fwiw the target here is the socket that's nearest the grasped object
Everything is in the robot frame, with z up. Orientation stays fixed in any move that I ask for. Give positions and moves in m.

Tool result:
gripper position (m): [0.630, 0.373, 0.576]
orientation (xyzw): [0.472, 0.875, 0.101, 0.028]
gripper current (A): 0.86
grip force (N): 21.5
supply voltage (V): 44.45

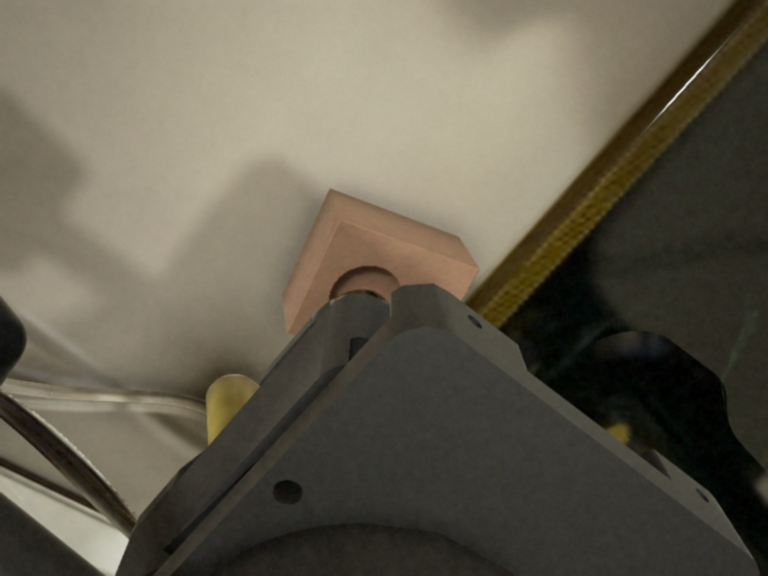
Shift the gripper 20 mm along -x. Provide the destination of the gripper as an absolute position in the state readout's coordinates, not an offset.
[0.610, 0.373, 0.576]
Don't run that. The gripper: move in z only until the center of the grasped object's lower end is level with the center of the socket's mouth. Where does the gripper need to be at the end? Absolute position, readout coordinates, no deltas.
[0.630, 0.373, 0.567]
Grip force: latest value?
21.5 N
